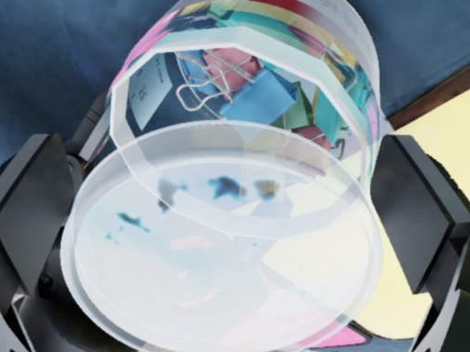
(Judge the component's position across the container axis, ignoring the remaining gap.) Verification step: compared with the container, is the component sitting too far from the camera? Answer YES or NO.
YES

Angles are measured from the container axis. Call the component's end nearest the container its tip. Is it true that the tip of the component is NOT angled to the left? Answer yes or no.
no

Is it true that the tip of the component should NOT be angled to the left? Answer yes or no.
yes

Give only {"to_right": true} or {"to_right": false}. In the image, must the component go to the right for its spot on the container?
{"to_right": false}

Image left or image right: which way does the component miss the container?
Image right

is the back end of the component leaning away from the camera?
no

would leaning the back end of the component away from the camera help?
yes

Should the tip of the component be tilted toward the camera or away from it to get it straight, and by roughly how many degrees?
Toward the camera, 20°
